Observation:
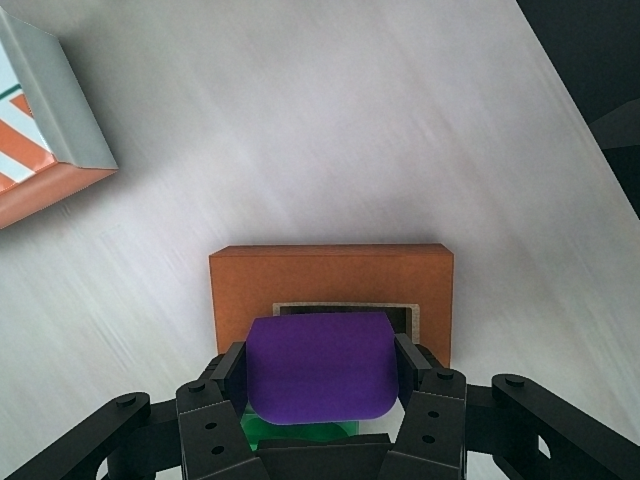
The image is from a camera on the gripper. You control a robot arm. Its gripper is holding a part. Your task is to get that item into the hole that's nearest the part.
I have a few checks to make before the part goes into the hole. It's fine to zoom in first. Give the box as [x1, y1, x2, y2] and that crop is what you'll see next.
[170, 180, 470, 480]
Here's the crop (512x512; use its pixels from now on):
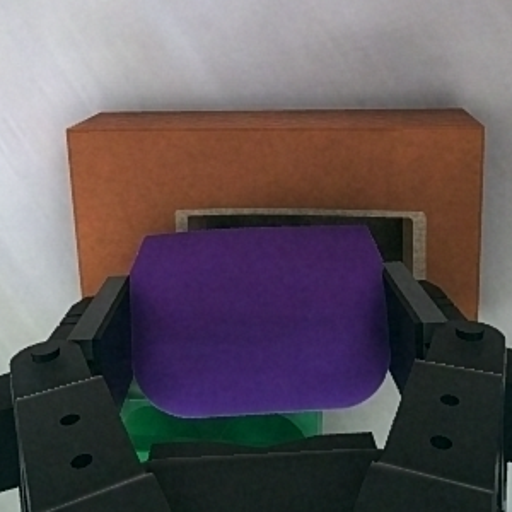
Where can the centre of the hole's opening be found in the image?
(298, 269)
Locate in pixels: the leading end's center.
(257, 276)
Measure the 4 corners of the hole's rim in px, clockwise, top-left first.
(186, 213), (414, 216), (412, 326), (192, 317)
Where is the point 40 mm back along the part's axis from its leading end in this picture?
(262, 375)
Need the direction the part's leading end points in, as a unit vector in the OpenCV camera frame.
[-0.02, -0.24, 0.97]
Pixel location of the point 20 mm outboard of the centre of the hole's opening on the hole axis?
(294, 305)
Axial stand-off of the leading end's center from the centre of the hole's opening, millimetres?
5.1 mm
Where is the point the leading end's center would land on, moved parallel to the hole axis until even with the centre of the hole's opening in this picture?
(260, 268)
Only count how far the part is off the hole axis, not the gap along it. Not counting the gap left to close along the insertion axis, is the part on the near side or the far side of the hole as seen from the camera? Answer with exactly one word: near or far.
far
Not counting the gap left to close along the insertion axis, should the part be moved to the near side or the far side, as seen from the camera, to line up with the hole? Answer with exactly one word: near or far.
near
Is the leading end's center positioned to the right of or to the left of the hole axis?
Left
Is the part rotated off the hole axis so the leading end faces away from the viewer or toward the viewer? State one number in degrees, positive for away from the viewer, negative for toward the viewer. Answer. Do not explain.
-2.2
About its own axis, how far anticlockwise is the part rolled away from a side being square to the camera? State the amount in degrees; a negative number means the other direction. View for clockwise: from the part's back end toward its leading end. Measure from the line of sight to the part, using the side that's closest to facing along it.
-0.3
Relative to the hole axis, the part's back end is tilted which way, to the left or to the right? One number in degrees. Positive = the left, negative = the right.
-9.1
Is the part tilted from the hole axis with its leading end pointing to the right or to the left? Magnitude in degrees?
Left, 9.1°
